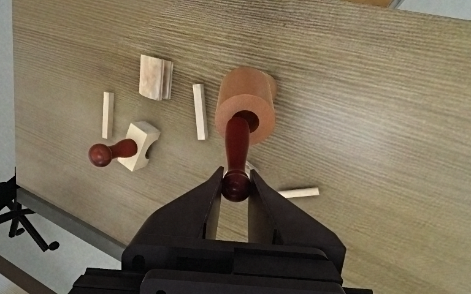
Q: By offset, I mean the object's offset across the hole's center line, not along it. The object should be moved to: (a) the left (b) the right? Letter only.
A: b

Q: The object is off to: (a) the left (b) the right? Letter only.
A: a

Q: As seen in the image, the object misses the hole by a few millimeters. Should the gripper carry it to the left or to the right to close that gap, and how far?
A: To the right, 6 mm

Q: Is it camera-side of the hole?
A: No.
